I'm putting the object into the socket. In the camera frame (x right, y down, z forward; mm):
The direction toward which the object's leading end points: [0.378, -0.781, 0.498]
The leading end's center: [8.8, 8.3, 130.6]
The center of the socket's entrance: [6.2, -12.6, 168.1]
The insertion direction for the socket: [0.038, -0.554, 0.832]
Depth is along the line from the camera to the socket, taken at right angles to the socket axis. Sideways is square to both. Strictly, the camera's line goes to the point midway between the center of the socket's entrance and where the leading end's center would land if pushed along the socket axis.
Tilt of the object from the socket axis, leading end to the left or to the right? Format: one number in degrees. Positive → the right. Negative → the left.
+21.0
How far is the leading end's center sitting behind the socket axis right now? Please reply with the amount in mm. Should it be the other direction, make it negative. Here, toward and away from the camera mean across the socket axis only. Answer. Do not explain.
-3.3
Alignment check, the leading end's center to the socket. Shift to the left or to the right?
left
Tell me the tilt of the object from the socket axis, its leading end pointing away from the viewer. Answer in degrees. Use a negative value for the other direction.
-22.8
